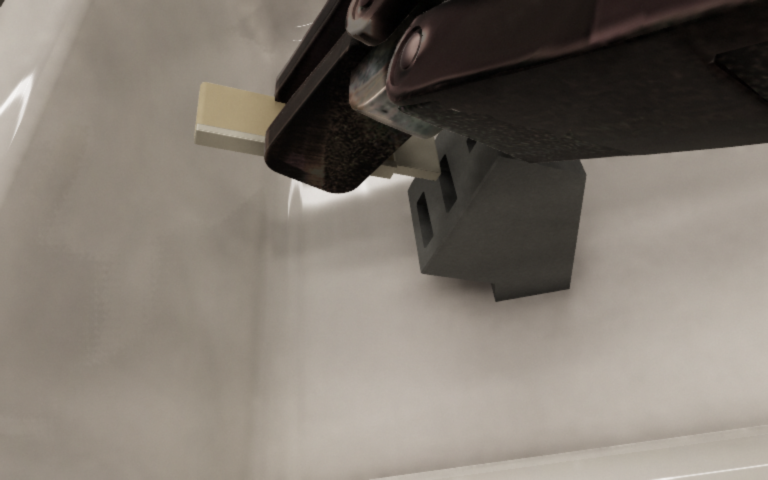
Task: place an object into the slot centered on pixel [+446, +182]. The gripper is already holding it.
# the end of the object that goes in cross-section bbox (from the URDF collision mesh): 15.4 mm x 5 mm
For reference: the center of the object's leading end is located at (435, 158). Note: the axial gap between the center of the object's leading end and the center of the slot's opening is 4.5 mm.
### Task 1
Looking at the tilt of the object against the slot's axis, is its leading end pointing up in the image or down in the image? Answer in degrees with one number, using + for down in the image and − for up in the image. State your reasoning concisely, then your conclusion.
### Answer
Leading end at (435, 158)
50 mm back along its center line: (224, 117)
If it were straight, that would be at (224, 115)
The difference has a component of 2.3 px down in the image
At about 4.73 px/mm, that's 2.3 / 4.73 = 0.5 mm
Its tail end leans asin(0.5 / 50) = 1° that way, so its leading end points up in the image
Answer: -1
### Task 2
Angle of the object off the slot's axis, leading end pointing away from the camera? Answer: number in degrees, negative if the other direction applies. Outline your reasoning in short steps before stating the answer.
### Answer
If it were straight, the object would be seen about 68° from end-on
It's seen about 66° from end-on
Its tail end leans 68 - 66 = 2° closer to the camera, so its leading end points farther from the camera
Answer: 2
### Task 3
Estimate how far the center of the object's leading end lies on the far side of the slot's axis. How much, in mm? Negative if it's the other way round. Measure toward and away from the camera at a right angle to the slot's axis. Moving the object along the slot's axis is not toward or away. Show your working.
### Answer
Leading end at (435, 158), slot at (446, 182)
Gap along the axis ≈ 4.5 mm
Pushed straight in, it lands at (452, 161)
Its miss has a component of 1.1 px closer to the camera
Scale that way ≈ 1.63 px/mm
Offset = 1.1 / 1.63 = 0.7 mm
Answer: -0.7
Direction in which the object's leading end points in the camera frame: [0.93, 0.13, 0.35]
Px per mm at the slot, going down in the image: 4.1
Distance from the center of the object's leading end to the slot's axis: 5.2 mm
